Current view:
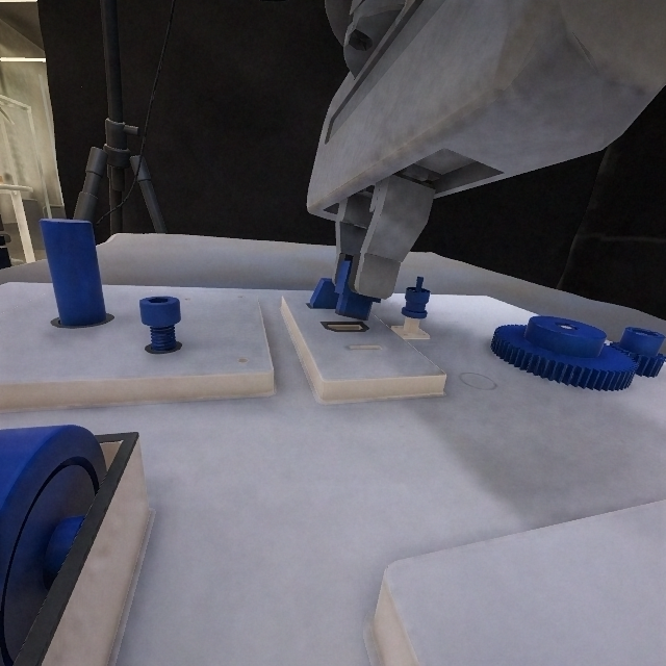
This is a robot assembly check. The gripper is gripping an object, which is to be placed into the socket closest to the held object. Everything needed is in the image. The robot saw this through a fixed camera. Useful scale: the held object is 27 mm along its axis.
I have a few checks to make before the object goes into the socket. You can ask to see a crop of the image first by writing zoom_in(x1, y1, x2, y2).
zoom_in(300, 250, 410, 360)
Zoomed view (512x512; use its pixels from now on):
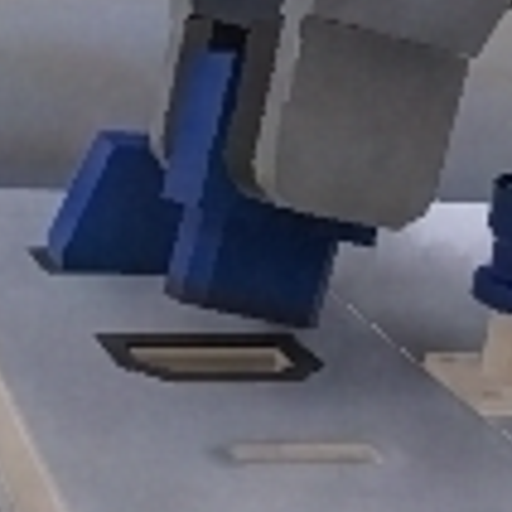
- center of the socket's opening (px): [215, 356]
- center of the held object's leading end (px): [242, 313]
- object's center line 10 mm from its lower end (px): [264, 225]
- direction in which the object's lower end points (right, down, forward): [-0.23, 0.96, 0.17]
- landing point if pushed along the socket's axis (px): [237, 351]
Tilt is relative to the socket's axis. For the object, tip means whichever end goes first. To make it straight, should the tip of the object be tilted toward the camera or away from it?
The tip should be tilted 11° away from the camera.
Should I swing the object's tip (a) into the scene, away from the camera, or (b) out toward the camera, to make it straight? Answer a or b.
a
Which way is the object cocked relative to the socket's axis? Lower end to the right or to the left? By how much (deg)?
left, 7°
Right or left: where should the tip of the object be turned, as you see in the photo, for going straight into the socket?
right
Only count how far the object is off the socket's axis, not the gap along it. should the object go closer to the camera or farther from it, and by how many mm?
closer to the camera, 2.6 mm
